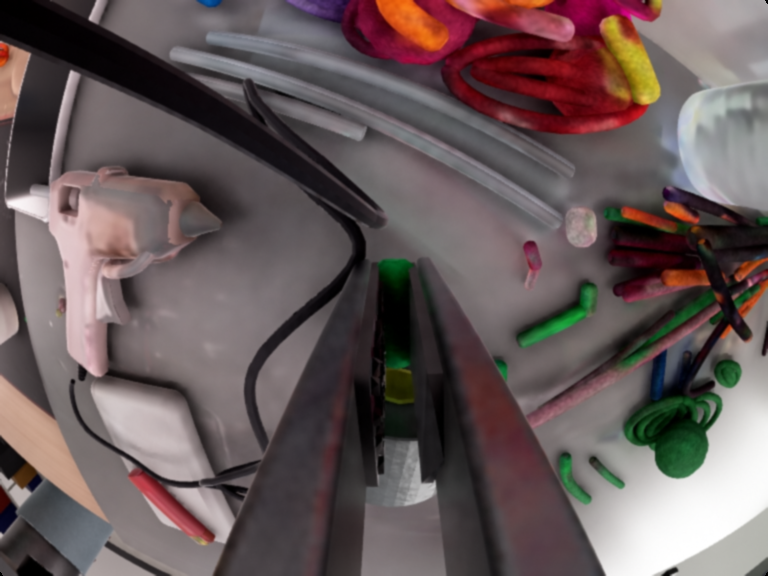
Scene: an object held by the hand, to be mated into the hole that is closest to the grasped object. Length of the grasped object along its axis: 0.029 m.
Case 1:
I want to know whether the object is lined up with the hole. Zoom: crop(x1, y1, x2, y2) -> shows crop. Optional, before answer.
crop(290, 220, 540, 470)
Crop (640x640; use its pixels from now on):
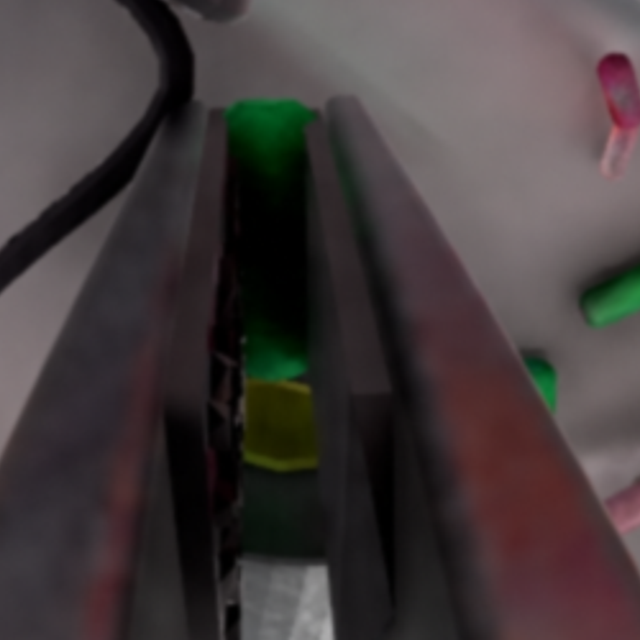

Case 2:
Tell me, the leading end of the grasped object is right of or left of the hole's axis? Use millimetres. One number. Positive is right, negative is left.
-1.2

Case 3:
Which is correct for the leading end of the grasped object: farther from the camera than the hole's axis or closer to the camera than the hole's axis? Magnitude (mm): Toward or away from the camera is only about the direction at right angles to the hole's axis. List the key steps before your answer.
Leading end at [273, 369], hole at [275, 419]
Gap along the axis ≈ 11.1 mm
Pushed straight in, it lands at [259, 452]
Its miss has a component of 34.6 px closer to the camera
Scale that way ≈ 4.72 px/mm
Offset = 34.6 / 4.72 = 7.3 mm
So: 7.3 mm closer

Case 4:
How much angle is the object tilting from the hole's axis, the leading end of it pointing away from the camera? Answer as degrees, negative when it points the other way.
-6

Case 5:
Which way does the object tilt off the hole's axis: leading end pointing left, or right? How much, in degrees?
10 degrees right

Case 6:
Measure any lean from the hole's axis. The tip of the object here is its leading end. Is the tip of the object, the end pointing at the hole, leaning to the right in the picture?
Yes
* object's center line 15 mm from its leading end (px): [270, 234]
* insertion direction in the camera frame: [-0.13, 0.95, 0.29]
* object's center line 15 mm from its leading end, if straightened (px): [294, 240]
